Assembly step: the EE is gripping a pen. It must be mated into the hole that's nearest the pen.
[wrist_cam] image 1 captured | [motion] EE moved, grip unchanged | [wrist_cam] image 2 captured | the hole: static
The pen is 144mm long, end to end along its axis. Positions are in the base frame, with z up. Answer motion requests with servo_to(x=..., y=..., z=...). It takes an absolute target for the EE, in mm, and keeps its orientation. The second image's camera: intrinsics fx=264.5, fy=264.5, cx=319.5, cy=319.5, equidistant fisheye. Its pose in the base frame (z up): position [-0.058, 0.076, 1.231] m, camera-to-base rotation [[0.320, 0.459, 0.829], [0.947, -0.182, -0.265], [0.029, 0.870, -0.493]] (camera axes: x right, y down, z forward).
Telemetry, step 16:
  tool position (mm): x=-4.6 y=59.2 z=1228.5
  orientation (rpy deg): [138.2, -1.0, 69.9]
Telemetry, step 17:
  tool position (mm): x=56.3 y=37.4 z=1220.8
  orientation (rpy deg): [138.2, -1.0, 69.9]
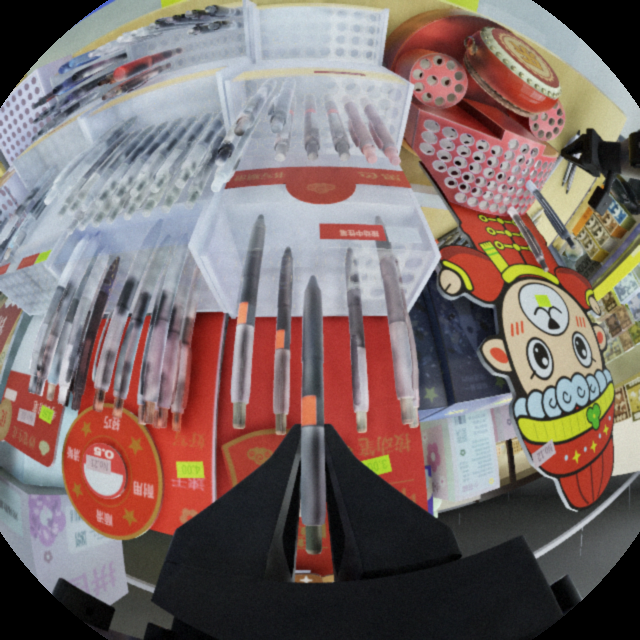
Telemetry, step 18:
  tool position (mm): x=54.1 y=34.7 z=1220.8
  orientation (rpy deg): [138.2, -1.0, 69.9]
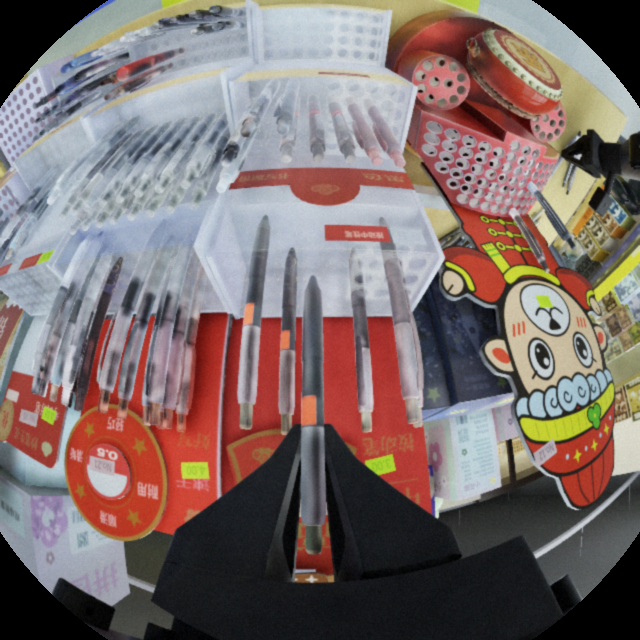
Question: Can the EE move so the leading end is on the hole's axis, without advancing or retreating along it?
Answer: servo_to(x=51.8, y=35.8, z=1220.8)

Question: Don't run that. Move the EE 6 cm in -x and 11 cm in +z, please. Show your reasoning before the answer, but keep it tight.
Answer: Now at x=54.1 y=34.7 z=1220.8
Move by x=-60.0 y=0.0 z=110.0
x: 54.1 - 60.0 = -5.9
y: 34.7 + 0.0 = 34.7
z: 1220.8 + 110.0 = 1330.8
Answer: servo_to(x=-5.9, y=34.7, z=1330.8)
